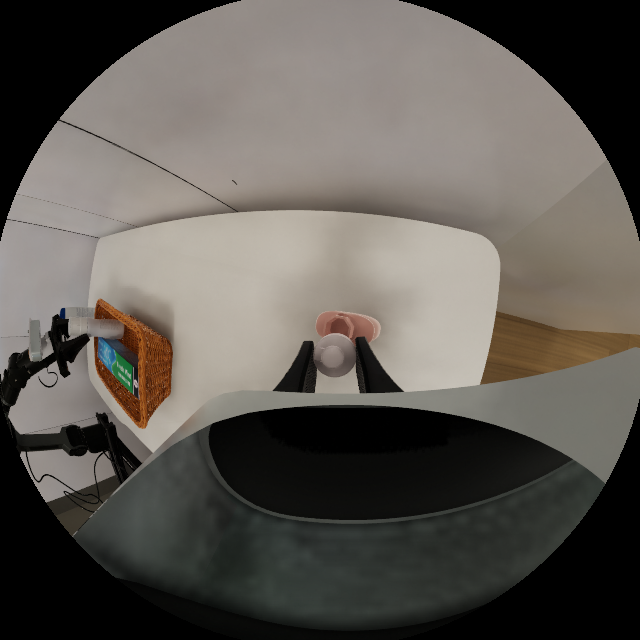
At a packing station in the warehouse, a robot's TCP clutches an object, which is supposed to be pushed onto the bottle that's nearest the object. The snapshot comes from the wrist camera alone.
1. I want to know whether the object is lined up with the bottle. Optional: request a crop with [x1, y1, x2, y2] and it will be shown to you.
[290, 300, 400, 410]
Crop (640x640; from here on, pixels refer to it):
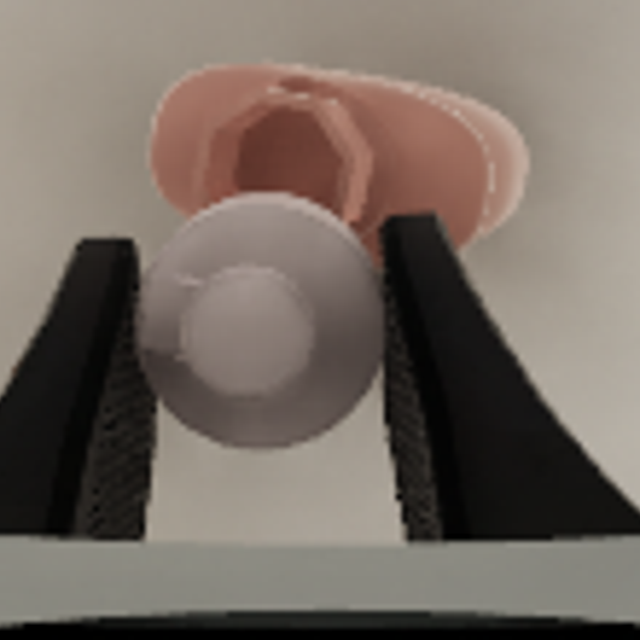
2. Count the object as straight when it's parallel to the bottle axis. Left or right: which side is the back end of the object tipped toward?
Right
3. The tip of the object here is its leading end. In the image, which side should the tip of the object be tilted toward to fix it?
Right
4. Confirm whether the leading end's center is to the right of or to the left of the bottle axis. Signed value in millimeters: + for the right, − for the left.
2.2
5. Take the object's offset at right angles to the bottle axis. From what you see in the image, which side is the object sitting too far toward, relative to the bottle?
The right
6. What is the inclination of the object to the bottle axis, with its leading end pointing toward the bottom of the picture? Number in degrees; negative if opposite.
-2
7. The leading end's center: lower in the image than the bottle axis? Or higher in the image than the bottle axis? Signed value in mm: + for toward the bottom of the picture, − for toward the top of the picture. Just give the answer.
14.3
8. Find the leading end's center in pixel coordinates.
(266, 306)
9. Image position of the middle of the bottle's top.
(272, 171)
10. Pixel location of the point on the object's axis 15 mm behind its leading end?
(258, 332)
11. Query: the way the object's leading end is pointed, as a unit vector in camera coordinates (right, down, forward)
[0.12, -0.03, 0.99]
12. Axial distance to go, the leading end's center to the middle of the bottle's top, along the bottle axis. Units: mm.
Hard to tell when looking along the axis: roughly 2 to 19 mm. A side view would help.
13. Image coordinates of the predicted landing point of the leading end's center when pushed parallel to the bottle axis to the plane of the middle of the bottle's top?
(290, 292)
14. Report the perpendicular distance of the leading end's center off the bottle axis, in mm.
14.5 mm
